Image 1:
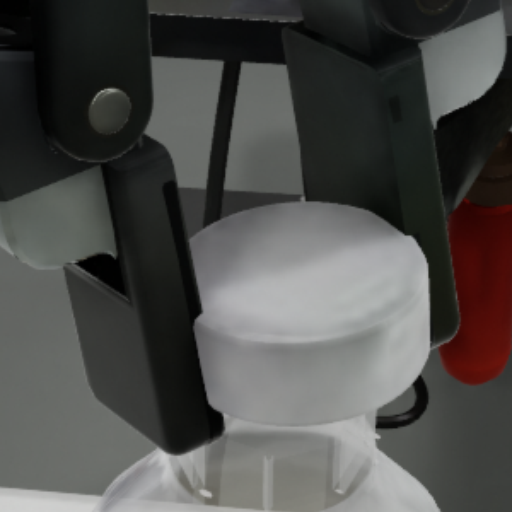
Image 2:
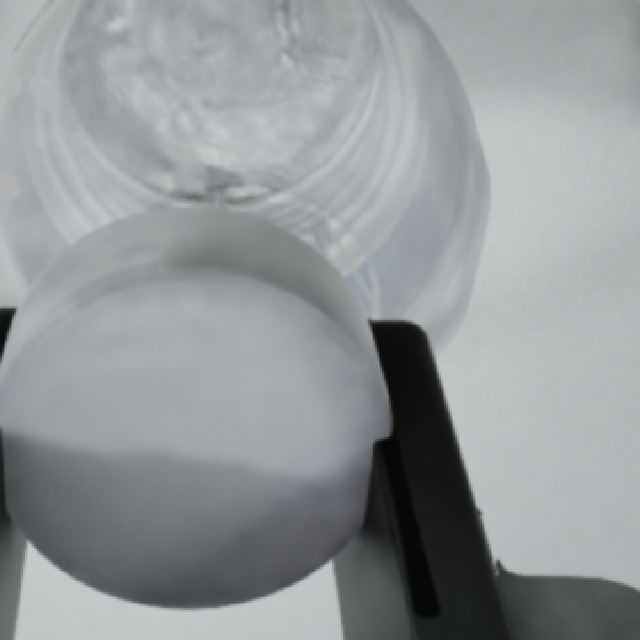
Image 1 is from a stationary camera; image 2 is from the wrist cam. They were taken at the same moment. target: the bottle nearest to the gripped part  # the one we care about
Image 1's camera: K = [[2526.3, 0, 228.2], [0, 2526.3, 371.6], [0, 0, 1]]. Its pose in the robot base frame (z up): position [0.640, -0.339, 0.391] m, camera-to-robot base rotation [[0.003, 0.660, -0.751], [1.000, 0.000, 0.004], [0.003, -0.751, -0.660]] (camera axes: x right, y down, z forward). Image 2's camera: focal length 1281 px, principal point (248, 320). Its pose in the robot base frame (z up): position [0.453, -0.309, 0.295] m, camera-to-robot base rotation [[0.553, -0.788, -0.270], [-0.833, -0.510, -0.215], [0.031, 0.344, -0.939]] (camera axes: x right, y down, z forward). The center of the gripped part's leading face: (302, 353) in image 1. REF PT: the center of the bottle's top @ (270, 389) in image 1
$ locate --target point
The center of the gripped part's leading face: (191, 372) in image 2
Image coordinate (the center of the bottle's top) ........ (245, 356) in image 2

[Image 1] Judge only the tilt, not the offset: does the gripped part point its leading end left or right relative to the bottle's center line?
Right
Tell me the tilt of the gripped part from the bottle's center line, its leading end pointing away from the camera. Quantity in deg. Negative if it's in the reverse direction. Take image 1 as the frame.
-6
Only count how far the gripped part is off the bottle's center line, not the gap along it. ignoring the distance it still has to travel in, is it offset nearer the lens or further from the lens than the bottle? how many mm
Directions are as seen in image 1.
further from the lens, 2.6 mm
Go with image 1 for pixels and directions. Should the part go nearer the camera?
Yes
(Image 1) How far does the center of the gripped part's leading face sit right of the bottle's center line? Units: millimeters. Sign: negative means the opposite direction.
3.6
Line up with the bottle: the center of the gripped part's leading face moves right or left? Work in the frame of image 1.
Left
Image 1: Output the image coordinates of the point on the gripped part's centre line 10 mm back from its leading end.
(297, 281)
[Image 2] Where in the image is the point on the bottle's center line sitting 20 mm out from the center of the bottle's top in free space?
(253, 465)
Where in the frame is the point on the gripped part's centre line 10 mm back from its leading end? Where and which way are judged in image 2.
(190, 439)
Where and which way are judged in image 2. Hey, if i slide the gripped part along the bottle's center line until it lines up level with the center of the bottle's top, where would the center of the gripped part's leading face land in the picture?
(191, 357)
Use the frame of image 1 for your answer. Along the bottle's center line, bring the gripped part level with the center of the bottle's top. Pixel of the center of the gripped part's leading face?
(301, 375)
